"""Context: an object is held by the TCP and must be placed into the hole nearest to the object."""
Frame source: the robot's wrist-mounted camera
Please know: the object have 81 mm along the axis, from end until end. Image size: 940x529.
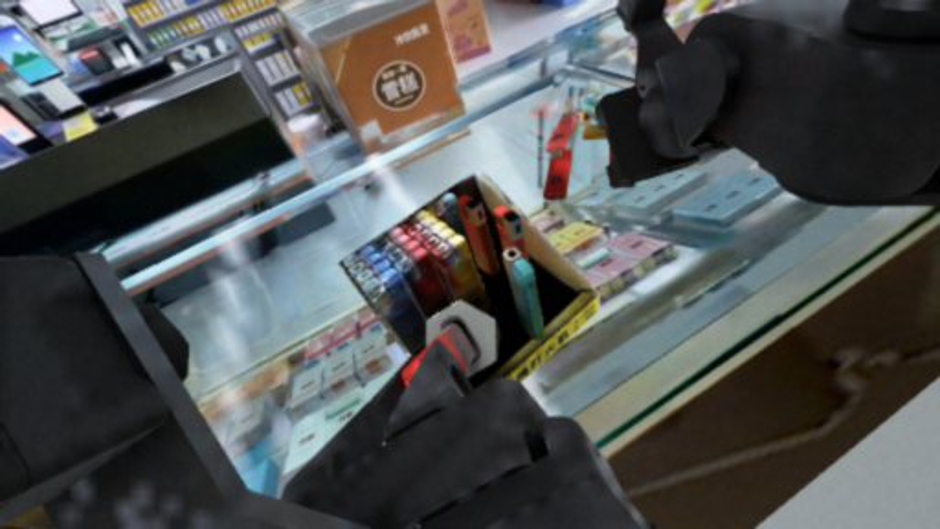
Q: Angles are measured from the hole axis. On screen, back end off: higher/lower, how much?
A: Lower, 10°
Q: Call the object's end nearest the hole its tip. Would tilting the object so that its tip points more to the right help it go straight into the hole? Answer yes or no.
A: no
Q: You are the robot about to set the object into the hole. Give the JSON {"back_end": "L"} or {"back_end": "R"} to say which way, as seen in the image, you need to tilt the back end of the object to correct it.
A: {"back_end": "R"}
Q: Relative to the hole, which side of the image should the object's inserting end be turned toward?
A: Left
